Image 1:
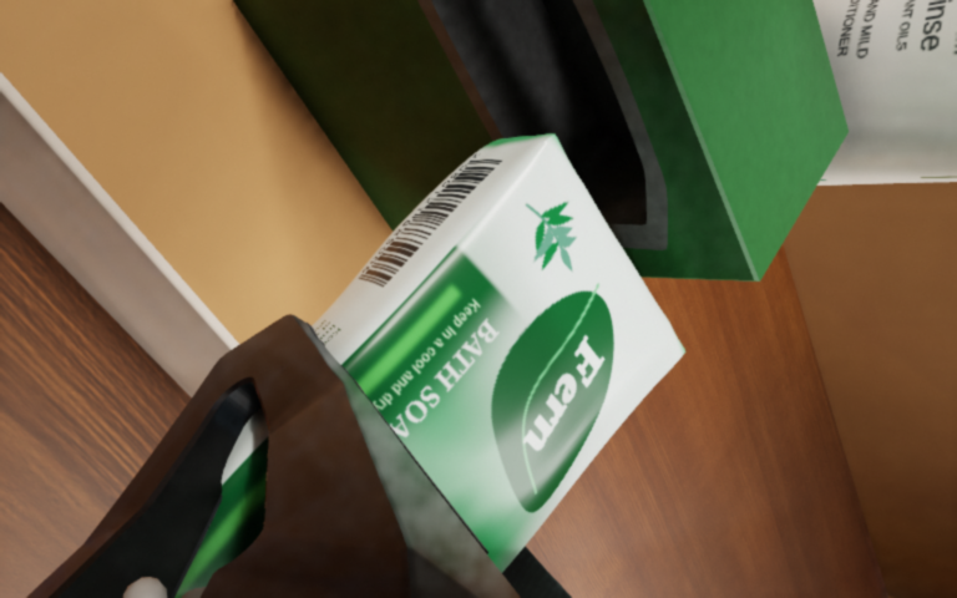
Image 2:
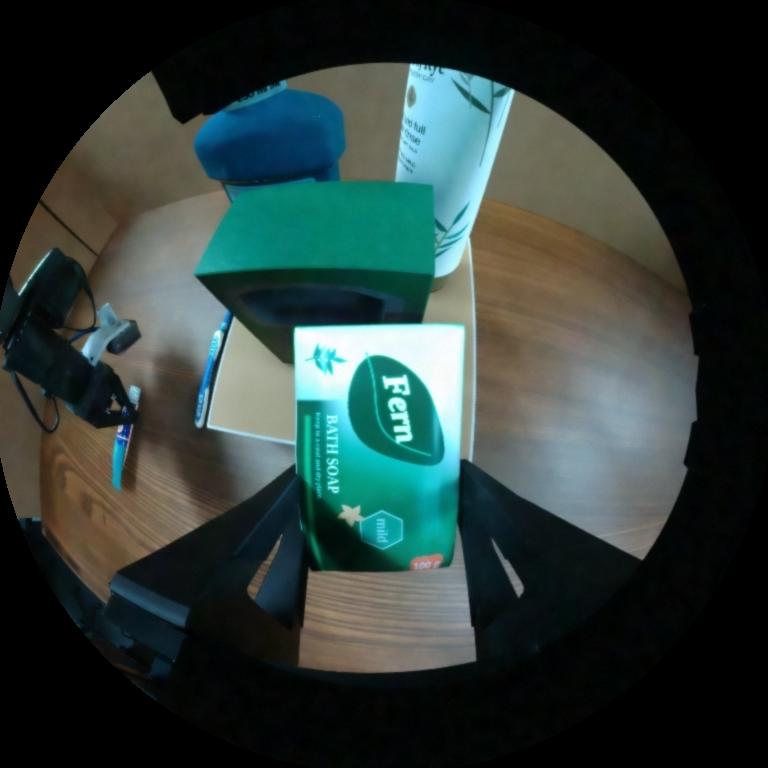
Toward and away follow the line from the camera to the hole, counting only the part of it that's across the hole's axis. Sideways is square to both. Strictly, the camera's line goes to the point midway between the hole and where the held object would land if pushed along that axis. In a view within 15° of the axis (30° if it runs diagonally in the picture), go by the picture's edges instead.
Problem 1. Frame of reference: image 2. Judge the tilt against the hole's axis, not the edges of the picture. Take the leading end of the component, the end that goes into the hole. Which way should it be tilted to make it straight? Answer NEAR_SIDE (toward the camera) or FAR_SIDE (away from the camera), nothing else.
FAR_SIDE

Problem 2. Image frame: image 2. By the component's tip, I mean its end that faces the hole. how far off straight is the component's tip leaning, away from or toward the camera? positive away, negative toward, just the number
-11°

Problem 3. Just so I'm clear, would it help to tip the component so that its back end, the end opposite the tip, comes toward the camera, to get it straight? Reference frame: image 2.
Yes

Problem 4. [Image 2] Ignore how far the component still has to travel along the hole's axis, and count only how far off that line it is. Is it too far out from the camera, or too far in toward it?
Too far in toward the camera, 8.0 mm.

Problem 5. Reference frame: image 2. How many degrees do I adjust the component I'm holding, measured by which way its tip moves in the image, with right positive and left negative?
8°

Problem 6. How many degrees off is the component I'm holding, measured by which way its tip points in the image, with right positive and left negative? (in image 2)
-8°

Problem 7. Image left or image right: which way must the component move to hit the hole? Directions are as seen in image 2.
Image left
